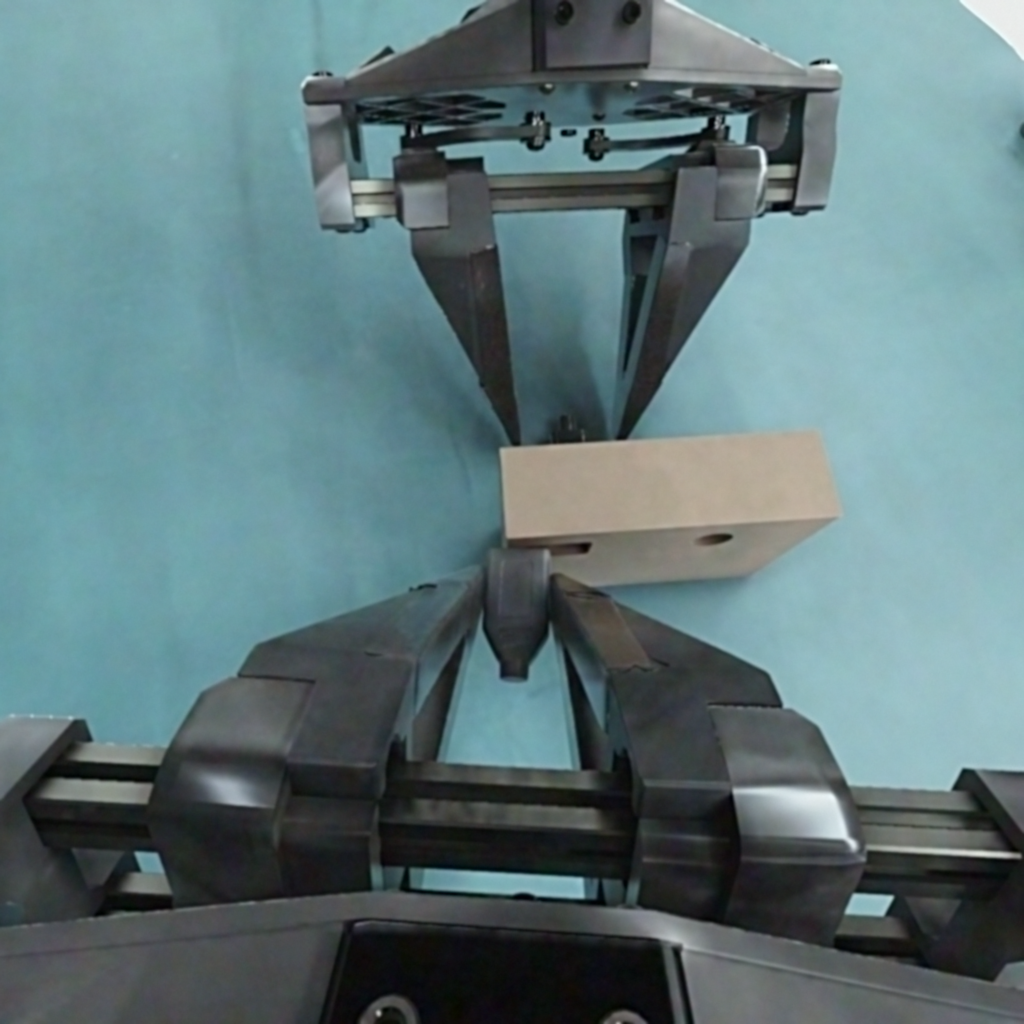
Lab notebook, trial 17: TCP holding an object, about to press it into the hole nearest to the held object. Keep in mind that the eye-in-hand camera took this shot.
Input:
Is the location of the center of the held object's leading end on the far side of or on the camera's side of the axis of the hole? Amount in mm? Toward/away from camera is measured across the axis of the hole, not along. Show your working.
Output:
Leading end at x=519, y=553, hole at x=557, y=550
Gap along the axis ≈ 1.3 mm
Pushed straight in, it lands at x=519, y=549
Its miss has a component of 4.4 px towards the camera
Scale that way ≈ 1.01 px/mm
Offset = 4.4 / 1.01 = 4.4 mm
Answer: Camera's side, 4.4 mm
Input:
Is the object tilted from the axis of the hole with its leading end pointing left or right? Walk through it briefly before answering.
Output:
Leading end at x=519, y=553
30 mm back along its center line: x=514, y=660
If it were straight, that would be at x=528, y=662
The difference has a component of 12.8 px left
At about 3.82 px/mm, that's 12.8 / 3.82 = 3.4 mm
Its back end leans asin(3.4 / 30) = 7° that way, so its leading end points right
Answer: Right
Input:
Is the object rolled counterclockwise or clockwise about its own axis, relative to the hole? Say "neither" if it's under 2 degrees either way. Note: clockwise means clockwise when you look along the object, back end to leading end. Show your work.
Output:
Across its leading end, its midline runs from x=489, y=553 to x=550, y=553
Matched to the hole, that would run from x=488, y=552 to x=550, y=555
So it's rolled about 6° counterclockwise
Answer: Counterclockwise
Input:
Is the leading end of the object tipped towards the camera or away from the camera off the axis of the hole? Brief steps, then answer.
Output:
Leading end at x=519, y=553
30 mm back along its center line: x=514, y=660
If it were straight, that would be at x=528, y=662
The difference has a component of 1.8 px towards the camera
At about 0.48 px/mm, that's 1.8 / 0.48 = 3.8 mm
Its back end leans asin(3.8 / 30) = 7° that way, so its leading end points away from the camera
Answer: Away
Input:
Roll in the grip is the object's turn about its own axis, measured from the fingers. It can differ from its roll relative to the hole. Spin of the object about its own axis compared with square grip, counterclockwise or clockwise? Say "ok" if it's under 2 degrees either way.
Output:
Counterclockwise
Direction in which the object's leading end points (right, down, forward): [0.05, -0.89, 0.46]
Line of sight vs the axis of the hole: 73 degrees
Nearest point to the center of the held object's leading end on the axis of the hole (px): x=557, y=554
